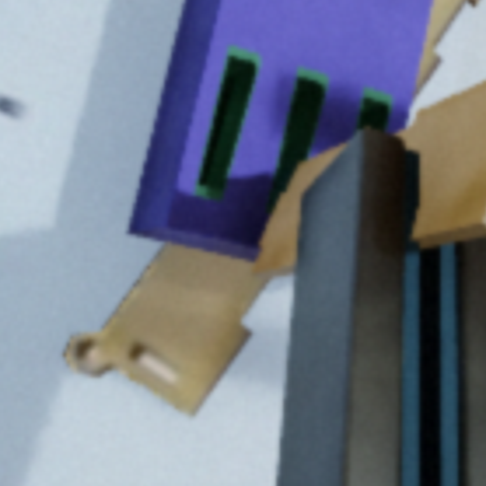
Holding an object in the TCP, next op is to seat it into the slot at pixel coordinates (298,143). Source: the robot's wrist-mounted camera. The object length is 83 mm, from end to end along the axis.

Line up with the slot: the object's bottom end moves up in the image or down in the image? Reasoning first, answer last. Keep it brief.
Leading end at (276, 222), slot at (298, 143)
Gap along the axis ≈ 2.7 mm
Pushed straight in, it lands at (271, 223)
Its miss has a component of 72.2 px down in the image
Scale that way ≈ 5.72 px/mm
Offset = 72.2 / 5.72 = 12.6 mm
Answer: up
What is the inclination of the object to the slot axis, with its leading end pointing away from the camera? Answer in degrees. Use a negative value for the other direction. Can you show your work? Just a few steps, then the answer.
Leading end at (276, 222)
50 mm back along its center line: (401, 181)
If it were straight, that would be at (387, 208)
The difference has a component of 20.4 px away from the camera
At about 7.0 px/mm, that's 20.4 / 7.0 = 2.9 mm
Its back end leans asin(2.9 / 50) = 3° that way, so its leading end points toward the camera
Answer: -3
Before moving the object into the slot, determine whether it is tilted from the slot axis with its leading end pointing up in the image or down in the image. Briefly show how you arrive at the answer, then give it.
Leading end at (276, 222)
50 mm back along its center line: (401, 181)
If it were straight, that would be at (387, 208)
The difference has a component of 22.5 px up in the image
At about 7.59 px/mm, that's 22.5 / 7.59 = 3.0 mm
Its back end leans asin(3.0 / 50) = 3° that way, so its leading end points down in the image
Answer: down
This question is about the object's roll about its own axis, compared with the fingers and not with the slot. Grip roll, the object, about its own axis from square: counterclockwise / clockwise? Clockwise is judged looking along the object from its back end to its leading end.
clockwise
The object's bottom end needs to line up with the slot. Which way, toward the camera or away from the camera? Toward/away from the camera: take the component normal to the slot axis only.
away
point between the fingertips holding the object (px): (397, 184)
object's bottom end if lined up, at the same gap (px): (303, 141)
